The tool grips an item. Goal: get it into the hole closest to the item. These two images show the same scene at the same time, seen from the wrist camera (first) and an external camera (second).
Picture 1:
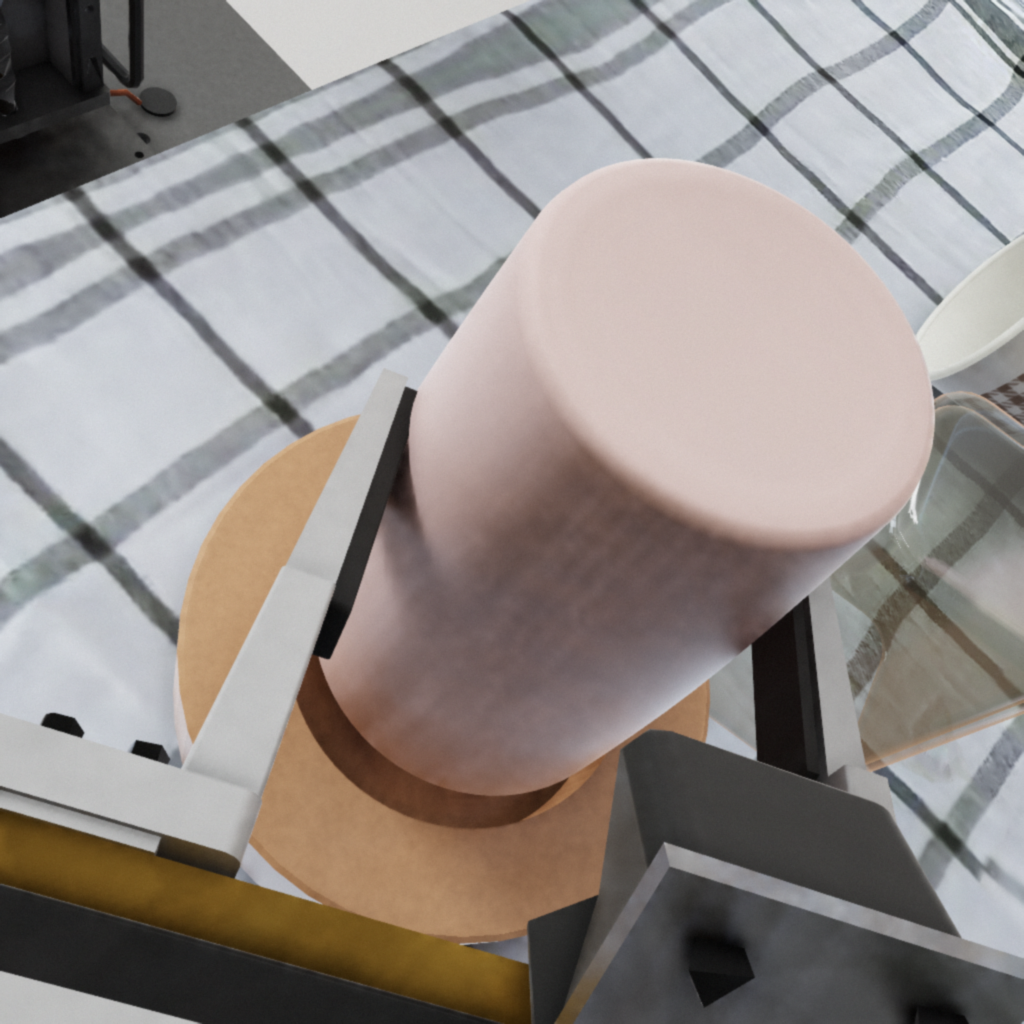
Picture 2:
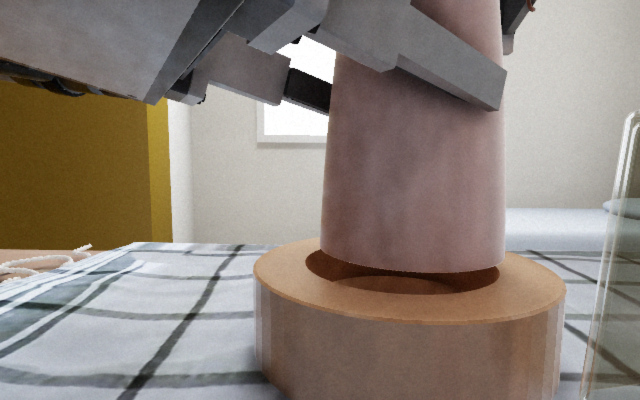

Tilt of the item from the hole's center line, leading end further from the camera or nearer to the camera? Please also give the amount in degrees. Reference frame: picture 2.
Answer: nearer, 1 degree
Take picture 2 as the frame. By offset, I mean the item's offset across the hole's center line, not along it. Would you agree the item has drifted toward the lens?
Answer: No
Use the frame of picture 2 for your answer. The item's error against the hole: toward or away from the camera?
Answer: Away
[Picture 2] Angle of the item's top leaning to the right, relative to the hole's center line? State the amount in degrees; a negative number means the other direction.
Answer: 0
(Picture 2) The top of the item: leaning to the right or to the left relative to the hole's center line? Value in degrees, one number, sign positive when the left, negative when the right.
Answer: 0
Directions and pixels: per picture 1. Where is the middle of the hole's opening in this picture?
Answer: (467, 642)
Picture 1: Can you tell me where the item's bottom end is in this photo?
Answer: (485, 620)
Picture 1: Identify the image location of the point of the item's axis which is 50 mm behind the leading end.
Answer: (570, 525)
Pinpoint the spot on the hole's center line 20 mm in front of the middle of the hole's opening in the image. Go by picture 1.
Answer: (496, 613)
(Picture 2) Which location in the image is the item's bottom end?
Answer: (407, 248)
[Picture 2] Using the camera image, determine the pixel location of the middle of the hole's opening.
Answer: (397, 261)
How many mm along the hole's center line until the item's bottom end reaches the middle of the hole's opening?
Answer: 6 mm
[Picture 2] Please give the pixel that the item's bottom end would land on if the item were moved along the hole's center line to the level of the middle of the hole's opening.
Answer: (407, 261)
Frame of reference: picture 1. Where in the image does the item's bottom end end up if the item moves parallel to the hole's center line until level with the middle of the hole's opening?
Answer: (477, 628)
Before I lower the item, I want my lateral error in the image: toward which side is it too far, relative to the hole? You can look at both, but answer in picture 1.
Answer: The right.
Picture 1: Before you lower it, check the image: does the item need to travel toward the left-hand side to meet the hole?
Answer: Yes
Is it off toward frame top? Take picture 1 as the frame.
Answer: Yes
